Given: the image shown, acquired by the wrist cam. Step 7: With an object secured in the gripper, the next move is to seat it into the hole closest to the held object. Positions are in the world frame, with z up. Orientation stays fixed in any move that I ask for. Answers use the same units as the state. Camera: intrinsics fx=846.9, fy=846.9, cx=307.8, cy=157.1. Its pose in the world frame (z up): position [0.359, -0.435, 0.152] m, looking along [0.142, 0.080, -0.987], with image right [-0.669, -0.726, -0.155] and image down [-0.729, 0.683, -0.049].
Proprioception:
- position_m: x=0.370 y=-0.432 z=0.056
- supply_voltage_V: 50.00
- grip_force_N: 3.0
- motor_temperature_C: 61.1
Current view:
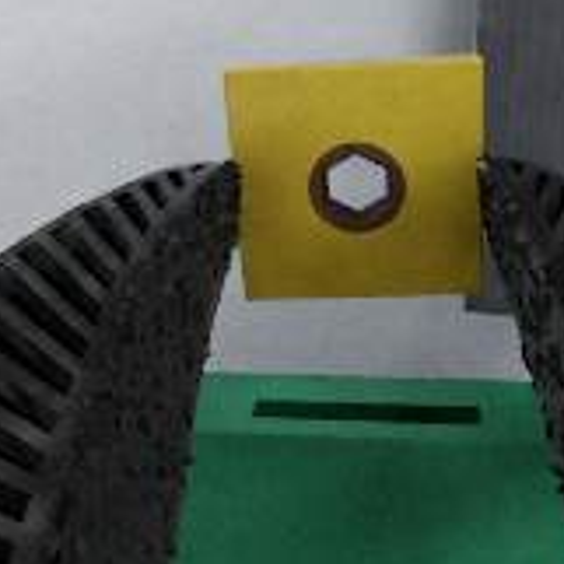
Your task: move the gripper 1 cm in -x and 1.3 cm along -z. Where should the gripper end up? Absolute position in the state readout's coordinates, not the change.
x=0.360 y=-0.432 z=0.043

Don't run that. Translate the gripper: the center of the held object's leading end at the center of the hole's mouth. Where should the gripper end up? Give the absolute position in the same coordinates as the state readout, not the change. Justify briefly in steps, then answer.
Now at x=0.370 y=-0.432 z=0.056
Move by x=-0.011 y=0.011 z=-0.006
x: 0.370 - 0.011 = 0.359
y: -0.432 + 0.011 = -0.421
z: 0.056 - 0.006 = 0.050
Answer: x=0.359 y=-0.421 z=0.050
